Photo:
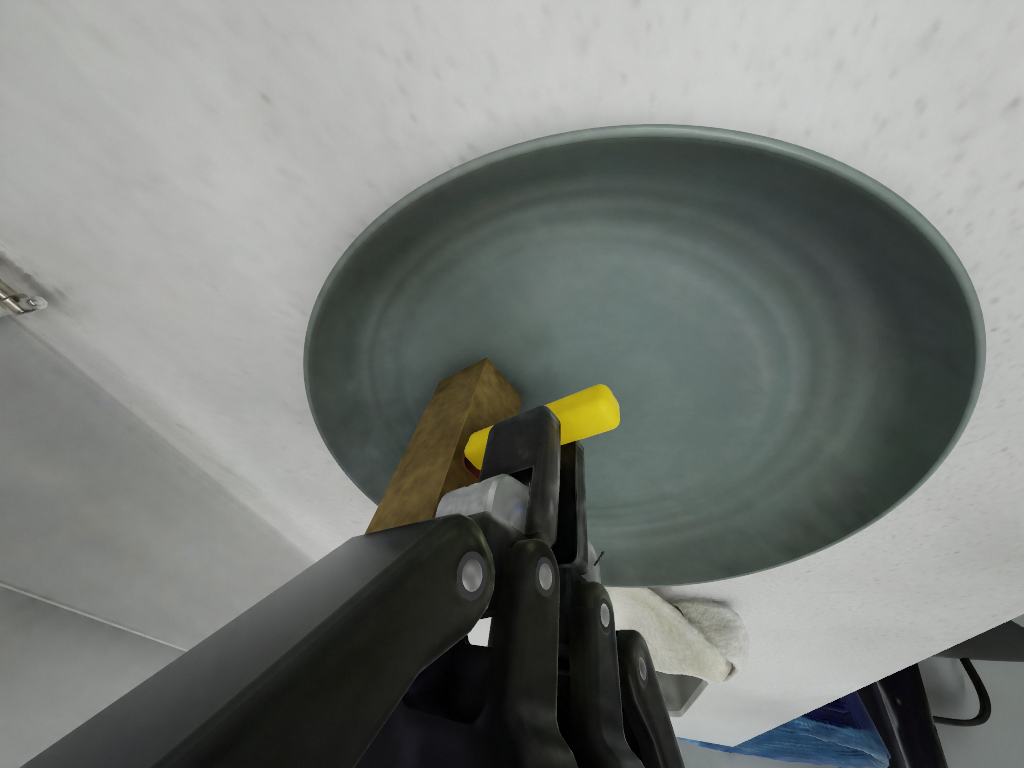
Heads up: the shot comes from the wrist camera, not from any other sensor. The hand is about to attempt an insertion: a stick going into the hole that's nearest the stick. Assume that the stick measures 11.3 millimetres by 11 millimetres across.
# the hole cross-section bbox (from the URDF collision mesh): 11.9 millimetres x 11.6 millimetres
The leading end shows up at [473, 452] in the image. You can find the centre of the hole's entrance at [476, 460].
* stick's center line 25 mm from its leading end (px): [532, 432]
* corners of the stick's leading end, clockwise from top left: [469, 432], [486, 451], [477, 473], [459, 454]
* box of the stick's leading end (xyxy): [459, 432, 486, 473]
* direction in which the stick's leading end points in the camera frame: [-0.80, 0.36, 0.48]
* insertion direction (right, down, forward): [-0.81, 0.37, 0.47]
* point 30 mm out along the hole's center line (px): [546, 436]
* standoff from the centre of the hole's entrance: 2.8 mm
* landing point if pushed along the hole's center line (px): [467, 455]

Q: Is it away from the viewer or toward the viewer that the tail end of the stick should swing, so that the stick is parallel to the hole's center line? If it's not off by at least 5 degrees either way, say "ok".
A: ok

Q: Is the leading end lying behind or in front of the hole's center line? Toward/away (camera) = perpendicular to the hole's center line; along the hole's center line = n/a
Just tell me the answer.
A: in front

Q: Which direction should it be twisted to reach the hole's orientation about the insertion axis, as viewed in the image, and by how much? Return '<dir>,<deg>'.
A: counterclockwise,5

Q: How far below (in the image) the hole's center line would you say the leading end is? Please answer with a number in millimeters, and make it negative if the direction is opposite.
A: -2.8

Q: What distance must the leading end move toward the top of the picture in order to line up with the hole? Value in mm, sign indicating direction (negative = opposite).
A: -2.8

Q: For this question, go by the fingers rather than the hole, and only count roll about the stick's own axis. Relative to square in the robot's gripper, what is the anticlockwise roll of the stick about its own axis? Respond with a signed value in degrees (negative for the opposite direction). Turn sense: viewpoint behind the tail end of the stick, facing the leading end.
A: -8

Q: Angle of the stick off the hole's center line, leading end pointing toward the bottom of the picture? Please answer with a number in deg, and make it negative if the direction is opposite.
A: 0
